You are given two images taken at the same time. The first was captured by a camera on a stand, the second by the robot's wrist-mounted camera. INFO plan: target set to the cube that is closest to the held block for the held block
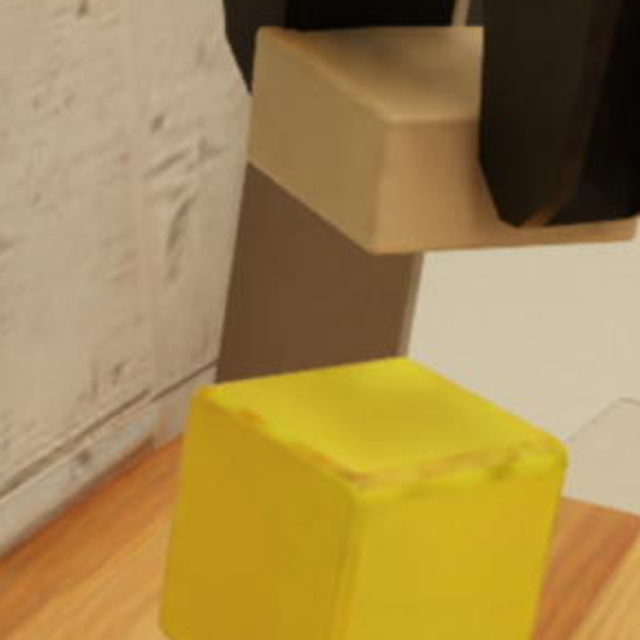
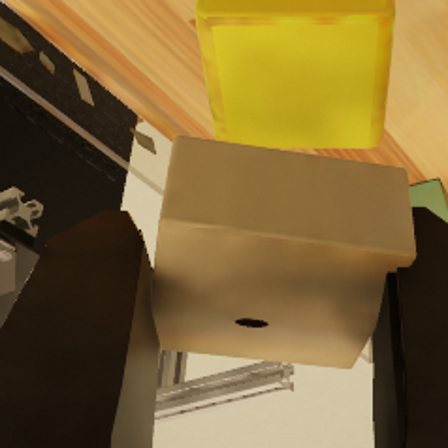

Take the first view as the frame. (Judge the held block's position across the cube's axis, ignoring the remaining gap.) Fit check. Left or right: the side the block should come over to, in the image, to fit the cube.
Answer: Left
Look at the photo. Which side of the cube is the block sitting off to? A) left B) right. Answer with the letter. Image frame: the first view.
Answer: B
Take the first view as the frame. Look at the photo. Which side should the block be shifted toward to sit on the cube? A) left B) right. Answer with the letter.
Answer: A
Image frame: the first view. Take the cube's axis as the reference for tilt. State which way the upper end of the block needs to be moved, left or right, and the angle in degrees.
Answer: Right, 3 degrees
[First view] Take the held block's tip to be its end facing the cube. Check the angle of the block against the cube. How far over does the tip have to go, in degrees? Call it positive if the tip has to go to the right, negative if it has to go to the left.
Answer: -3°
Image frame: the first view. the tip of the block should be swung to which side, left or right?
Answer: left
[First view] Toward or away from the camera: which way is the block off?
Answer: Toward the camera
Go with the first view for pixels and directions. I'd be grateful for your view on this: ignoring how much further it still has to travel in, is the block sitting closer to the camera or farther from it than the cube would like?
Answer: closer
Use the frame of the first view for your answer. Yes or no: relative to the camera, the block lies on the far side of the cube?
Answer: No
